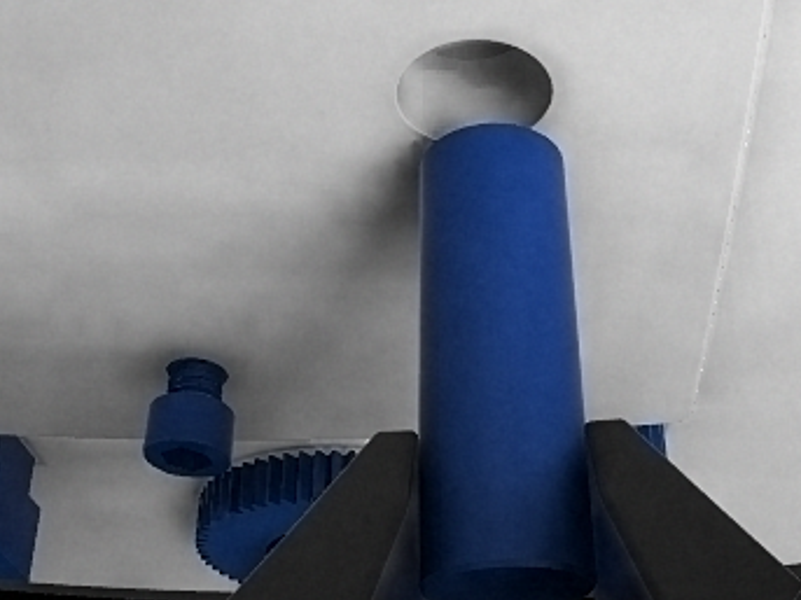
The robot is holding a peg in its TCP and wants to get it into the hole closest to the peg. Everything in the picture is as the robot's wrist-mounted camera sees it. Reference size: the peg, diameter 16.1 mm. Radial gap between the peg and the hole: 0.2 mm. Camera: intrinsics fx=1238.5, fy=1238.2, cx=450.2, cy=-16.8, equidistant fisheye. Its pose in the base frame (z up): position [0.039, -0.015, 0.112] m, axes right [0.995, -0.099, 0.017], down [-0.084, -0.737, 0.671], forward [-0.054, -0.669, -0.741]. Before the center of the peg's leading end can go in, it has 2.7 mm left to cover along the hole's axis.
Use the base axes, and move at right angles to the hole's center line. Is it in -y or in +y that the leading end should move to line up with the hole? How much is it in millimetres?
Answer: +y, 9 mm
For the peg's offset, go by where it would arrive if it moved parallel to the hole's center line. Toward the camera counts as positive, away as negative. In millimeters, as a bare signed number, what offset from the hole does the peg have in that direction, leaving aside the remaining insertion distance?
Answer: -9
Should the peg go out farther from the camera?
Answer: No
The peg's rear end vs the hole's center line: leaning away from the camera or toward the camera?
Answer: Away
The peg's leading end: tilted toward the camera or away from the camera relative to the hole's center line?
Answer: Toward
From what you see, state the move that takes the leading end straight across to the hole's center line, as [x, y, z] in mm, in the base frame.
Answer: [-1.2, 8.8, 0.0]
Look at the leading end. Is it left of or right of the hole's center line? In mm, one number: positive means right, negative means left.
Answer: 2
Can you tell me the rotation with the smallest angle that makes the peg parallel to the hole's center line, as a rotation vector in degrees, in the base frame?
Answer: [-2, 1, 0]
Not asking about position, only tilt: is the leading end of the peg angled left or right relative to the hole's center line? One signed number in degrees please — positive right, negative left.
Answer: 0
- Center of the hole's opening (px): (474, 96)
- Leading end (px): (491, 165)
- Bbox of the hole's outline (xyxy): [398, 41, 550, 146]
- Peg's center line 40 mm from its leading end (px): (504, 497)
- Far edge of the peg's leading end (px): (493, 207)
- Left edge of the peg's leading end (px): (420, 168)
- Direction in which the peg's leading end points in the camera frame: [-0.01, -0.69, 0.72]
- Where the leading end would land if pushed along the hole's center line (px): (490, 147)
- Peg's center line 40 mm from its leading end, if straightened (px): (507, 492)
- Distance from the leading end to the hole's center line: 9 mm
